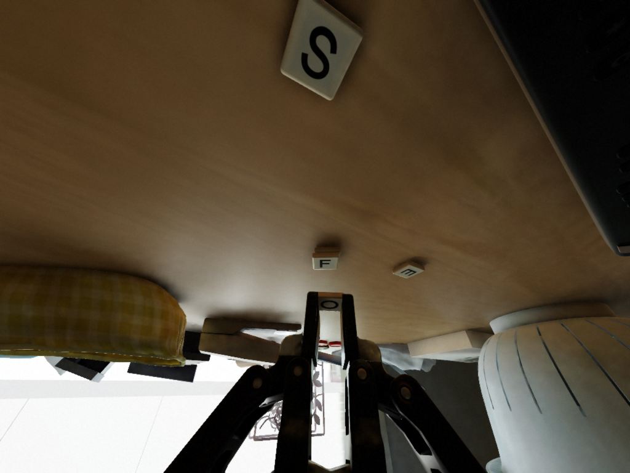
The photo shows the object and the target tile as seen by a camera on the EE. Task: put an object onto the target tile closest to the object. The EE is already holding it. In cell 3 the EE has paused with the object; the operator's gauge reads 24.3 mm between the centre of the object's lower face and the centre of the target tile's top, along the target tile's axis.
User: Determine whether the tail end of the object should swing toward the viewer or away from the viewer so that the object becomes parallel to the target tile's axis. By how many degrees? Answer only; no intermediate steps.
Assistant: 10° away

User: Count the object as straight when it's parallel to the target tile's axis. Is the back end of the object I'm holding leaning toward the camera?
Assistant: Yes.

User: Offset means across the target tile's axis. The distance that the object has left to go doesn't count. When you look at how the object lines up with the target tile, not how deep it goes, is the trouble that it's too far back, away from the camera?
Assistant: Yes

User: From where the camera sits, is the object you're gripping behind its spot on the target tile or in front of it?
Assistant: Behind

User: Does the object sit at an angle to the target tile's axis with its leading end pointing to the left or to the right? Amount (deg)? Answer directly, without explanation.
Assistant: 3° right

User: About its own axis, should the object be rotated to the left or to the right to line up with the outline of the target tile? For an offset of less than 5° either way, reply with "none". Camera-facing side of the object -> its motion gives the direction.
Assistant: none

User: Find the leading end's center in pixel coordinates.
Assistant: (329, 299)

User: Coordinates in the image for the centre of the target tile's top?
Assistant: (325, 263)

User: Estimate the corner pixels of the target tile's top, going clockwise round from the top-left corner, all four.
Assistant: (312, 257), (339, 256), (337, 269), (312, 270)

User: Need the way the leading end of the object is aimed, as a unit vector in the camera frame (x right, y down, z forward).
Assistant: [0.06, -0.67, 0.74]

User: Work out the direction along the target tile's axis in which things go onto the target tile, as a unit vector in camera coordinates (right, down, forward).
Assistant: [0.00, -0.79, 0.61]

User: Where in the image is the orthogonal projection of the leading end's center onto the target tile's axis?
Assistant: (326, 296)

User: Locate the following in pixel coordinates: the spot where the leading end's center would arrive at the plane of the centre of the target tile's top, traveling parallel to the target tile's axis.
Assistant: (327, 267)

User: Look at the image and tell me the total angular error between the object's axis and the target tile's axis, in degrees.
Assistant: 11
